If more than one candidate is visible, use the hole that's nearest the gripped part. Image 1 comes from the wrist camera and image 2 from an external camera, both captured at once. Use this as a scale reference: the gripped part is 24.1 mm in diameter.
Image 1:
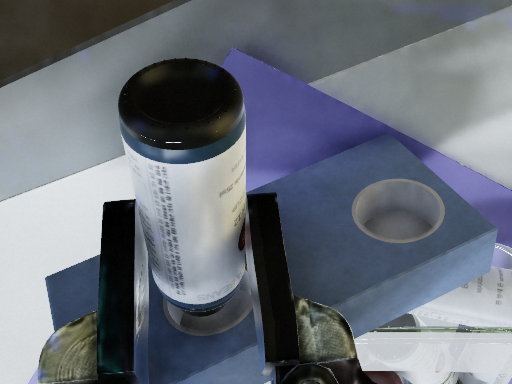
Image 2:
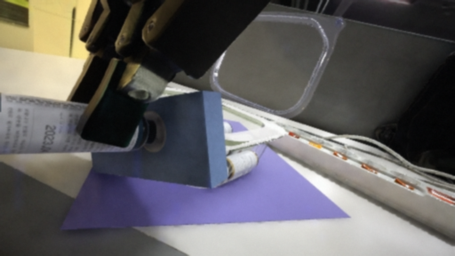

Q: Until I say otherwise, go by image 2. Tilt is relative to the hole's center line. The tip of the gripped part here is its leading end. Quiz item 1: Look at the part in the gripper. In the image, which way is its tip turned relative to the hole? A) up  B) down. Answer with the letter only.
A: B
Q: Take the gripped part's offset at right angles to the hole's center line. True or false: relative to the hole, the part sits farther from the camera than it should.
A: False
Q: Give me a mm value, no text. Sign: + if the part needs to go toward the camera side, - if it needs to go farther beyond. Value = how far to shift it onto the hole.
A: -1.9
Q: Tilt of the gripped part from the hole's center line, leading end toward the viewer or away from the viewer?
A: Toward
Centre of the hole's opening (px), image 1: (210, 293)
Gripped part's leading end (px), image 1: (201, 290)
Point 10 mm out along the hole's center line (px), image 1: (202, 271)
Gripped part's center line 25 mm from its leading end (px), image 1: (196, 237)
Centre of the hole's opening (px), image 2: (151, 131)
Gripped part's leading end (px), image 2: (149, 131)
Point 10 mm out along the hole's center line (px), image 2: (137, 133)
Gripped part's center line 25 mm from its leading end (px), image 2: (106, 129)
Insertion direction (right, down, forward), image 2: [0.49, -0.10, 0.87]
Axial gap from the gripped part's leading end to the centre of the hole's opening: 3.0 mm
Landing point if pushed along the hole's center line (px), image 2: (153, 131)
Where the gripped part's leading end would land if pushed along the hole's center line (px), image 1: (204, 297)
